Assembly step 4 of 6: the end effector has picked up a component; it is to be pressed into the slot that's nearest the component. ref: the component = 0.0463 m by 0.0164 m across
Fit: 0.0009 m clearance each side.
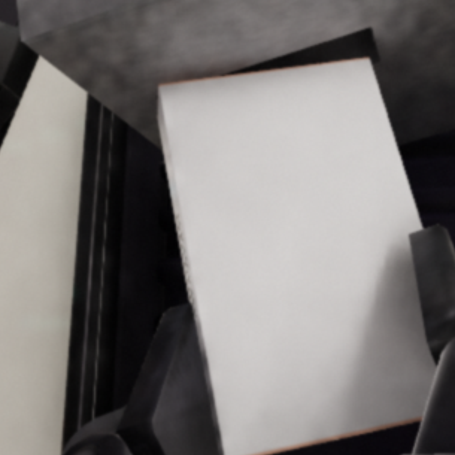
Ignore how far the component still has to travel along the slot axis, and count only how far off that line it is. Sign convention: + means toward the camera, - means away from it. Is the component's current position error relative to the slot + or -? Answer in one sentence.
The error is -.

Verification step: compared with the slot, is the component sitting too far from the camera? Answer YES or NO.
YES

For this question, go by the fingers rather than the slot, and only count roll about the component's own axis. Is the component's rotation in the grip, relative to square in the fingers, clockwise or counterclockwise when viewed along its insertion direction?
Clockwise

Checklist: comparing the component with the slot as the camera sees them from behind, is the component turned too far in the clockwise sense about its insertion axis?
Yes

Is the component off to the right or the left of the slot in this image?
The left
